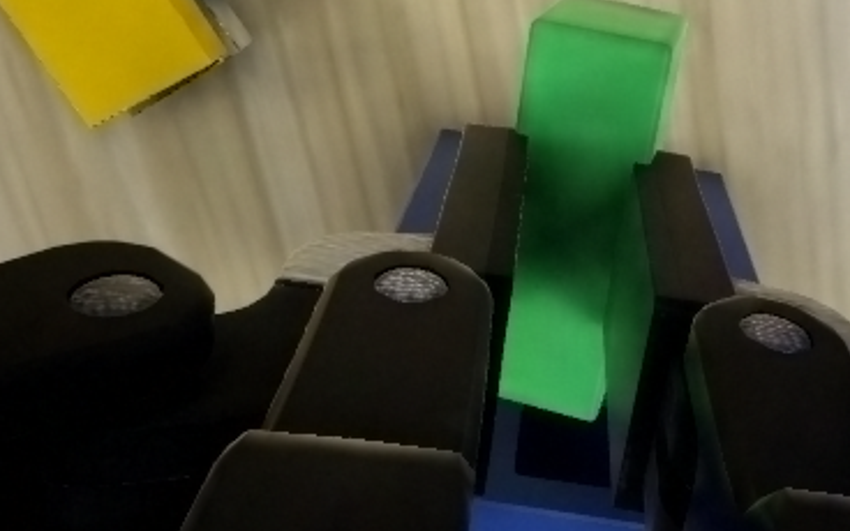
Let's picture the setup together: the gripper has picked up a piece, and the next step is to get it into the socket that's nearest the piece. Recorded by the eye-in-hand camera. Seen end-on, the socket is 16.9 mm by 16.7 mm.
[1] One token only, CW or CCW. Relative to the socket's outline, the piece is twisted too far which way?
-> CW

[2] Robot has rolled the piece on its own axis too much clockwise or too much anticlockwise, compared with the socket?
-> clockwise

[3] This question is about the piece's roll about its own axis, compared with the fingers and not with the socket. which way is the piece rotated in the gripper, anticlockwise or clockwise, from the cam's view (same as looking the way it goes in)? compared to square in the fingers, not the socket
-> clockwise

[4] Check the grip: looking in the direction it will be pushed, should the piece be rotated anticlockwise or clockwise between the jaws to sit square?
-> It should be rotated anticlockwise between the jaws.

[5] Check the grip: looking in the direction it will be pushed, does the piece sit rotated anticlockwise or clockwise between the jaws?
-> It sits rotated clockwise between the jaws.

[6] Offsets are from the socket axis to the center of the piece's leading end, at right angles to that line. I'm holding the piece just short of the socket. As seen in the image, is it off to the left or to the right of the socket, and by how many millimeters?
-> To the left, 5.9 mm

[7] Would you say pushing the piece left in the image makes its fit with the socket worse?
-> Yes

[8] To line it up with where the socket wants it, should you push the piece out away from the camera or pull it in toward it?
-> Pull in

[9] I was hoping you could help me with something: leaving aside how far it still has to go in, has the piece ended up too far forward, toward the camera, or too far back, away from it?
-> back

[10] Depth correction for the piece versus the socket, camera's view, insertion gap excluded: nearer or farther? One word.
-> nearer
